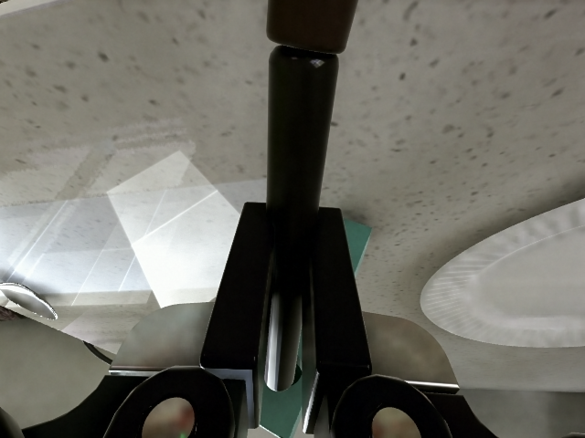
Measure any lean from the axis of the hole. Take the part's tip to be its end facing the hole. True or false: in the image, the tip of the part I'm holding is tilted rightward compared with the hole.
False

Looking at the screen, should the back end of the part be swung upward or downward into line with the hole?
downward

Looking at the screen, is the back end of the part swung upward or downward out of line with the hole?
upward

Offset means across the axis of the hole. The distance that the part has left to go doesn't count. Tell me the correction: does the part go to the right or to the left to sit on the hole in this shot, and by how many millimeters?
To the right, 2 millimeters

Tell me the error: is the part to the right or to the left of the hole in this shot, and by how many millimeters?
To the left, 2 millimeters

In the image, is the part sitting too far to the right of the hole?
No

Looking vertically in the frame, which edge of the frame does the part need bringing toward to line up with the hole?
The top edge

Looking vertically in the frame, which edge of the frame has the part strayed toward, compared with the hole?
The bottom edge
